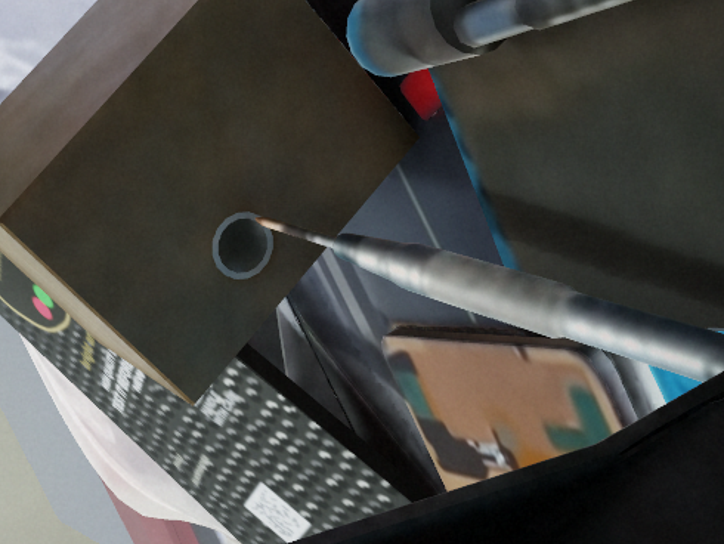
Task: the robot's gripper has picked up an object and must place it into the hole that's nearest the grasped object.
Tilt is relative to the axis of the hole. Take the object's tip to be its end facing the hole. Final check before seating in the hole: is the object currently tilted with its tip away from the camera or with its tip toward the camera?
It is tilted with its tip 5° toward the camera.
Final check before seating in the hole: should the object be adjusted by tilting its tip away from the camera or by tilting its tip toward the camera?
It should be adjusted by tilting its tip 5° away from the camera.
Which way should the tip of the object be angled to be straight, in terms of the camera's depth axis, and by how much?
Away from the camera, 5°
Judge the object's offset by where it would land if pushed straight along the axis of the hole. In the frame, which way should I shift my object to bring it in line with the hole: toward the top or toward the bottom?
bottom
